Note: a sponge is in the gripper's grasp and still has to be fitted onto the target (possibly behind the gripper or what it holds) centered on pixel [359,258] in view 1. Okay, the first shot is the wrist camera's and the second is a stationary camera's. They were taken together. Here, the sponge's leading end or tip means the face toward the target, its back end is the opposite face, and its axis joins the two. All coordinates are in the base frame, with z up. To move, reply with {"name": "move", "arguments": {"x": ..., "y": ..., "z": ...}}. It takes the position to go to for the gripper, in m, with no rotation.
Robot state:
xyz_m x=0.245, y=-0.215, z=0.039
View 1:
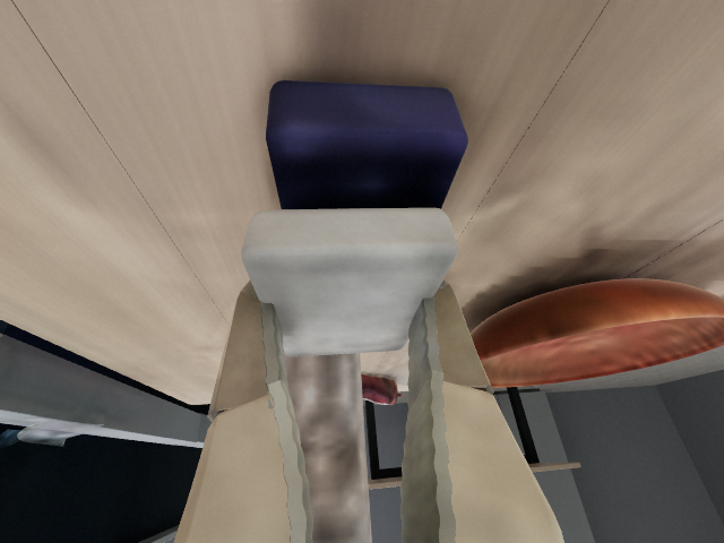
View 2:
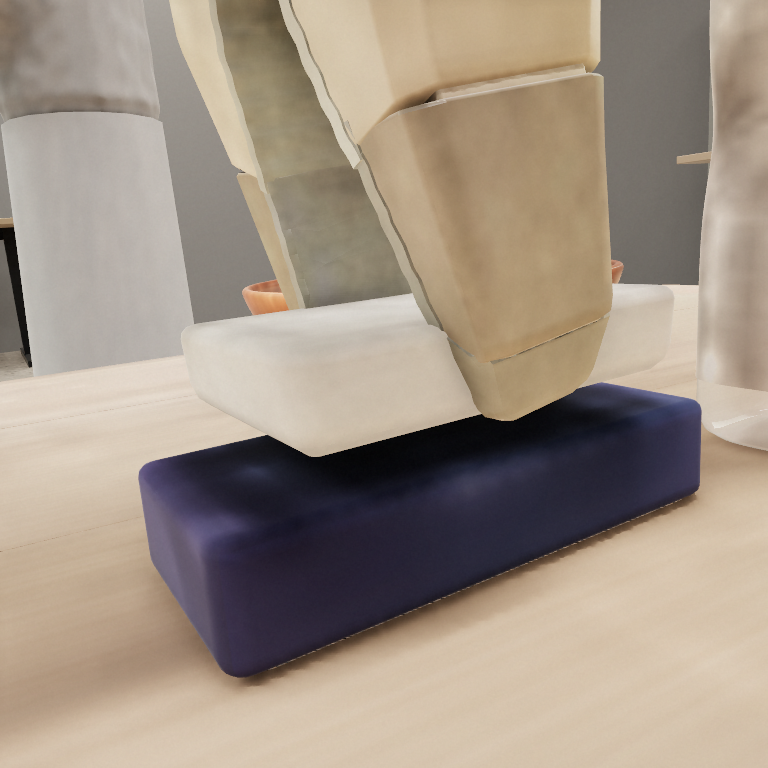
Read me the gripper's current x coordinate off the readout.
0.245
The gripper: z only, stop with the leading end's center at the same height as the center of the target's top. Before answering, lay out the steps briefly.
Now at x=0.245, y=-0.215, z=0.039
Move by x=0.000, y=0.000, z=-0.011
x: 0.245 + 0.000 = 0.245
y: -0.215 + 0.000 = -0.215
z: 0.039 - 0.011 = 0.028
=> {"name": "move", "arguments": {"x": 0.245, "y": -0.215, "z": 0.028}}
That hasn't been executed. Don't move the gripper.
{"name": "move", "arguments": {"x": 0.245, "y": -0.215, "z": 0.039}}
